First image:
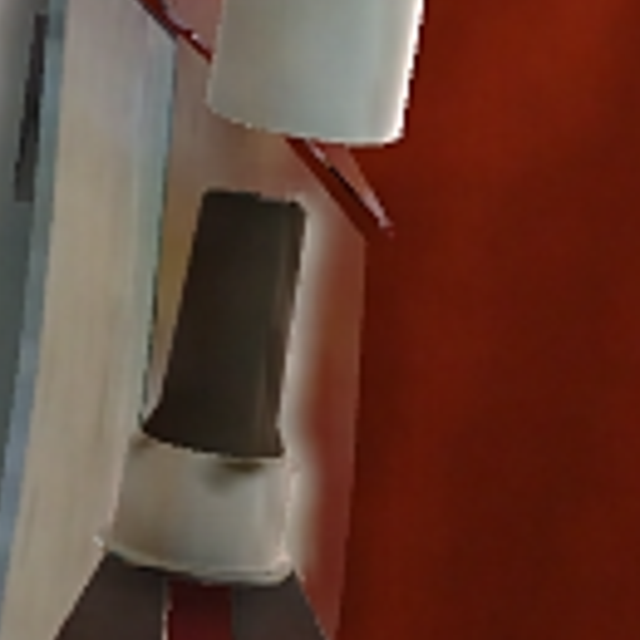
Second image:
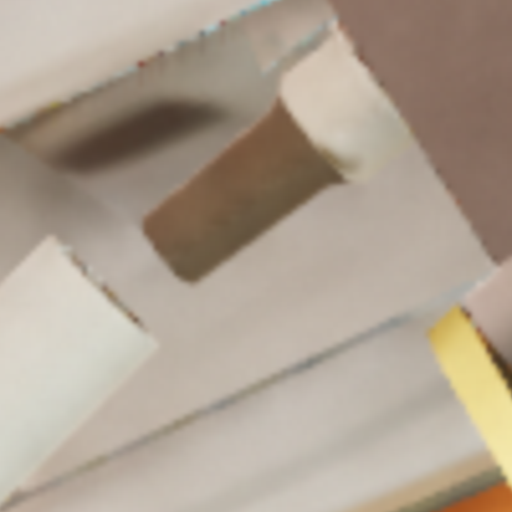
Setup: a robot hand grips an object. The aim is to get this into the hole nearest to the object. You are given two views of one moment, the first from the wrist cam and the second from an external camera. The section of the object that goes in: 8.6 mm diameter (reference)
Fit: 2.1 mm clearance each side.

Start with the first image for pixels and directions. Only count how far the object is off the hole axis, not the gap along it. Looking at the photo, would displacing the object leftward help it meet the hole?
No

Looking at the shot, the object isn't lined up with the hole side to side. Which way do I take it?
Right

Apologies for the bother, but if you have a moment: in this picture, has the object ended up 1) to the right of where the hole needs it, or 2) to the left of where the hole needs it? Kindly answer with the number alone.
2

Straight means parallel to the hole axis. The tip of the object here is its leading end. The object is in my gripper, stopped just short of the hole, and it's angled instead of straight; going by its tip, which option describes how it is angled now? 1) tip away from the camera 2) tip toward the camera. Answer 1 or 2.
1
